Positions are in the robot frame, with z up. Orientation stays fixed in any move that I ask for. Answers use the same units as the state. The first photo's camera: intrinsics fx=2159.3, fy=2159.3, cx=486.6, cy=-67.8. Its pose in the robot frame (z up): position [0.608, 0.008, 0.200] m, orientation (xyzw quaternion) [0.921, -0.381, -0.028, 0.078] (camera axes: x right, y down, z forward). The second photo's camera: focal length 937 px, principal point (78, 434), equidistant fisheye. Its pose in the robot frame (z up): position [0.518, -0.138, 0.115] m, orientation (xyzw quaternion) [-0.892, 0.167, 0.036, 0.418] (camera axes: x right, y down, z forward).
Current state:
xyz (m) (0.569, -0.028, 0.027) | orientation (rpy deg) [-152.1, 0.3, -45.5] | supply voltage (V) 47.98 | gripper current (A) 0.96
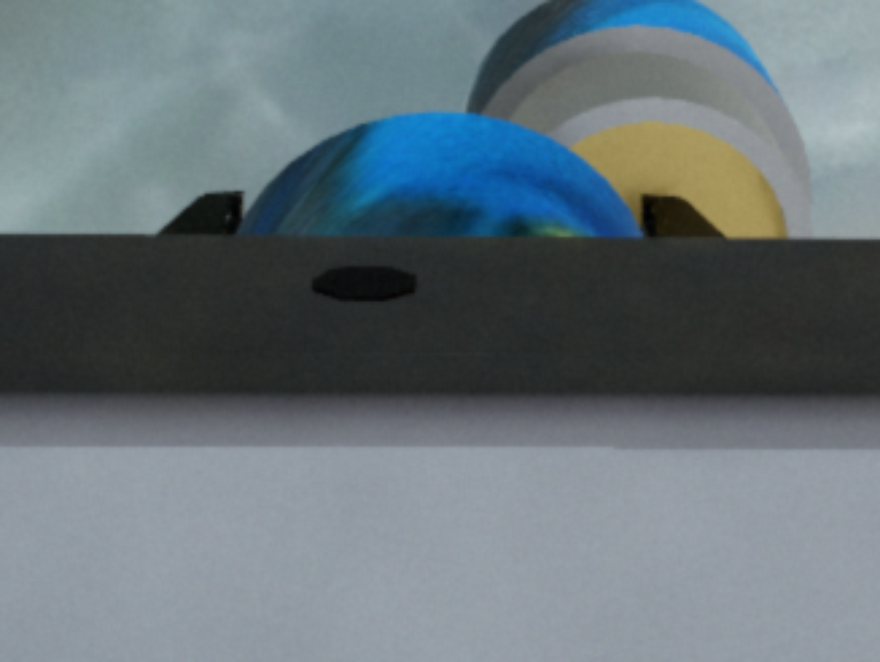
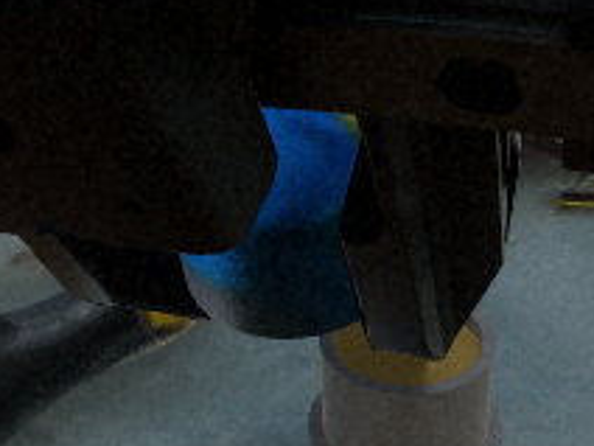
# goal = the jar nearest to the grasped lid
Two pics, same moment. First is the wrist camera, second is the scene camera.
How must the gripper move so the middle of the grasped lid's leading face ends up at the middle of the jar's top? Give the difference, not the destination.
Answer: (0.012, -0.012, -0.011)
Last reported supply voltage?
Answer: 47.98 V
